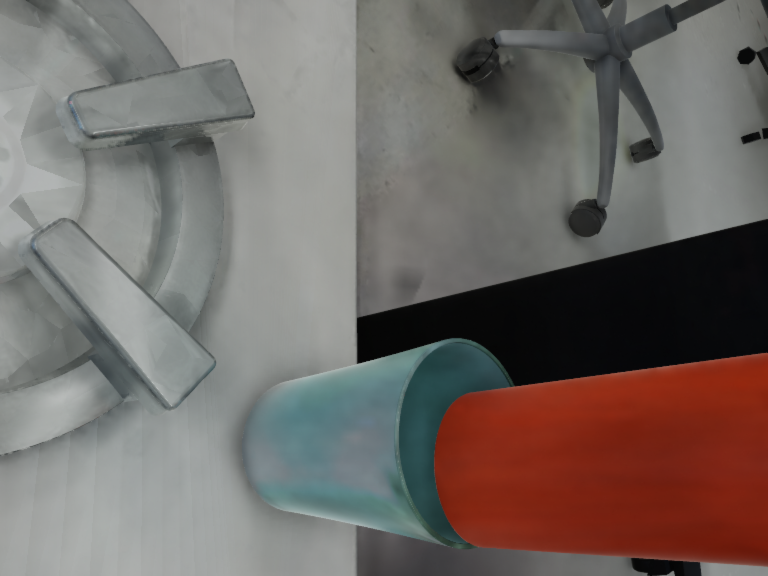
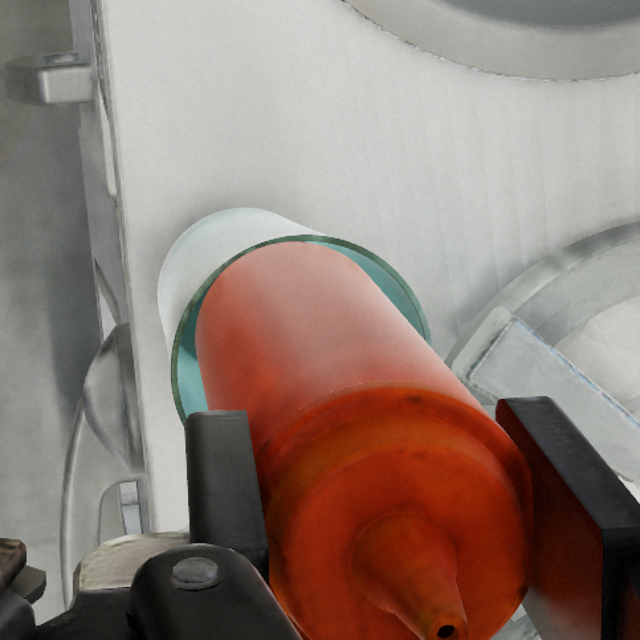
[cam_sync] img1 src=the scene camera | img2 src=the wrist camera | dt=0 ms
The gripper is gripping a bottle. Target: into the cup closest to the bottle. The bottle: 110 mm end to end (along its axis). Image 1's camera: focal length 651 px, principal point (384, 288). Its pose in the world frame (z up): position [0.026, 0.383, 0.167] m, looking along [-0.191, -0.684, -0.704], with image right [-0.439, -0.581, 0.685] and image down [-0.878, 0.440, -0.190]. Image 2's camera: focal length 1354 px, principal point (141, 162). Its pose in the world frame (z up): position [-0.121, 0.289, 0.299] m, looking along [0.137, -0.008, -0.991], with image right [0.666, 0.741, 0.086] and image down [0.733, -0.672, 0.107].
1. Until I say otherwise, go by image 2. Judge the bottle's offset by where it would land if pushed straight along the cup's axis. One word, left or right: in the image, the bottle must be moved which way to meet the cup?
right

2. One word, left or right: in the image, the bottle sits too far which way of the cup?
left

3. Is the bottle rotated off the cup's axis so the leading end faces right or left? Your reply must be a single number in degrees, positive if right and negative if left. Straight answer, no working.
3.5

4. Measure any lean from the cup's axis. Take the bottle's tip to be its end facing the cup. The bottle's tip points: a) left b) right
b

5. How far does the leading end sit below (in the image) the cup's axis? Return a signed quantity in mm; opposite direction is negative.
-6

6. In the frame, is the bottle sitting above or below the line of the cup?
Above

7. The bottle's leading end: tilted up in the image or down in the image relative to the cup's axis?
Up

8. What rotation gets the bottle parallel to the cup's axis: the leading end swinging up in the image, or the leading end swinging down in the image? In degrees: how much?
Down, 2.2°
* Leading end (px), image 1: (478, 467)
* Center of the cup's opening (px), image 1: (468, 439)
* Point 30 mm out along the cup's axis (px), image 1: (585, 435)
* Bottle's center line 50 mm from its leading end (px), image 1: (708, 459)
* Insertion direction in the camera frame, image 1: [-0.68, 0.19, 0.70]
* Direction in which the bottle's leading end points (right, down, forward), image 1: [-0.73, 0.21, 0.65]
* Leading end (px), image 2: (291, 335)
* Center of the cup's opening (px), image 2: (303, 367)
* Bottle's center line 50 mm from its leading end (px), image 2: (340, 433)
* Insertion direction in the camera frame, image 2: [-0.09, -0.11, 0.99]
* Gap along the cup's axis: 1 mm
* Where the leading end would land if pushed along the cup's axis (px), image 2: (290, 333)
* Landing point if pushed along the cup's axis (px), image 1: (474, 467)
